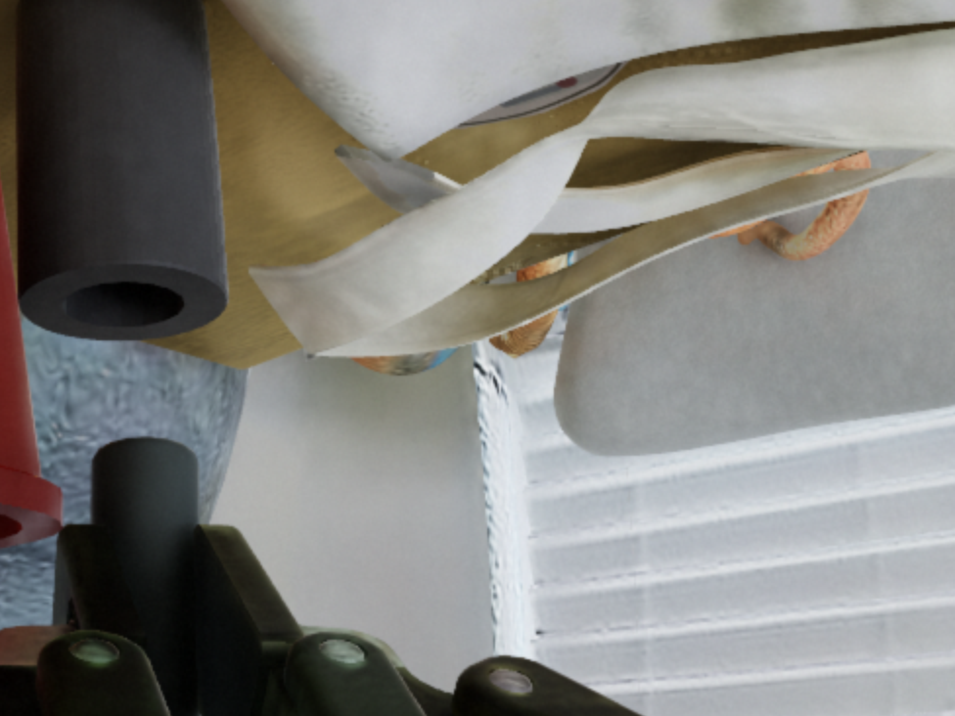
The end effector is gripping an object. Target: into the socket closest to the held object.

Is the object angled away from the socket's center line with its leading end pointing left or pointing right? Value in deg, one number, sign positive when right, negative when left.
1
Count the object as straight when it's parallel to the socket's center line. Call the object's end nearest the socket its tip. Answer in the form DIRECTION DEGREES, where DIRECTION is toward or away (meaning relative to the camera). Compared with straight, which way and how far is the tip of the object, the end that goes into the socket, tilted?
away 6
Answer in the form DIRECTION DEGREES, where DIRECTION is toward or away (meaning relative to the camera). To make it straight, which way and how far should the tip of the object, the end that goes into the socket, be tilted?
toward 6
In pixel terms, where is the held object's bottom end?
(144, 452)
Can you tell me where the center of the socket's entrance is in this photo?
(123, 305)
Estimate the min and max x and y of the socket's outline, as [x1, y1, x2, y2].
[61, 281, 184, 327]
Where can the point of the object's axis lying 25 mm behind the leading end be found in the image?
(145, 617)
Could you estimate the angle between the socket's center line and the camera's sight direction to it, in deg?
68 deg
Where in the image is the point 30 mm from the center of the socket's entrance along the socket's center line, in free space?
(128, 495)
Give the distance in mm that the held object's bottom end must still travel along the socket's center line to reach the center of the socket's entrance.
23.5 mm
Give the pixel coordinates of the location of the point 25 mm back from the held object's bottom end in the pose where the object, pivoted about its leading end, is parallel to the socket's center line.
(147, 620)
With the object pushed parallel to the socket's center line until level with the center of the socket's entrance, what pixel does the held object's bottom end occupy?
(140, 305)
